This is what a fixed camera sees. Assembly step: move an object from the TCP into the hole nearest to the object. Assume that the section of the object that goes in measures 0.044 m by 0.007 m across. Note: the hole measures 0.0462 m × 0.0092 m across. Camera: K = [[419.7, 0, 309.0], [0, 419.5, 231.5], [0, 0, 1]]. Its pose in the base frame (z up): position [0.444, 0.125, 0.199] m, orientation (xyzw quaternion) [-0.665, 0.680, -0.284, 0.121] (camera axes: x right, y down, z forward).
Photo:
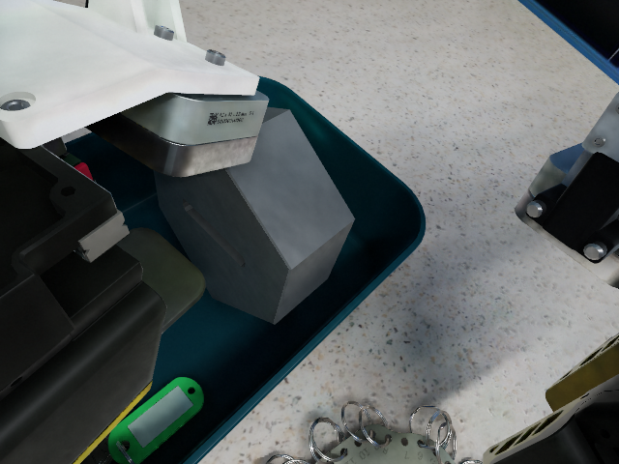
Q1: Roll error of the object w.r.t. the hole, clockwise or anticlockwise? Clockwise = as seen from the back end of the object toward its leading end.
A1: clockwise
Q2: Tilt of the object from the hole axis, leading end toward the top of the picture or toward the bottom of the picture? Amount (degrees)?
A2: 5° up
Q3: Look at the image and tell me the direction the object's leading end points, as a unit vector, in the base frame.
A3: [0.75, -0.65, -0.10]
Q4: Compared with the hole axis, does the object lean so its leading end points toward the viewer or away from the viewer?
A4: away
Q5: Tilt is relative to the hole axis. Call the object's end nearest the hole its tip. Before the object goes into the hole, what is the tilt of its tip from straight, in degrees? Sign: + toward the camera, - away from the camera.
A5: -9°
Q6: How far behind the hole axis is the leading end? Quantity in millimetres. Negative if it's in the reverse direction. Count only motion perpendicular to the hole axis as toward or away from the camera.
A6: -0.1
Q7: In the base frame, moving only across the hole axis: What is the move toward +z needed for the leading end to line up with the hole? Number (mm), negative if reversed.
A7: -0.2
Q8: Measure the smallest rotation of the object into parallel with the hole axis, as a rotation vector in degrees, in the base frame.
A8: [-4, -4, -8]
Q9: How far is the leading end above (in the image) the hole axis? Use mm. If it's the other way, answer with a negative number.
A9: 0.3
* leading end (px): x=179, y=253
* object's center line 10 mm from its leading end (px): x=162, y=266
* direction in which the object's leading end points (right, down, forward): [0.55, -0.54, 0.64]
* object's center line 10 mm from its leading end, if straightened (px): x=160, y=265
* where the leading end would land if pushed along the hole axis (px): x=212, y=231
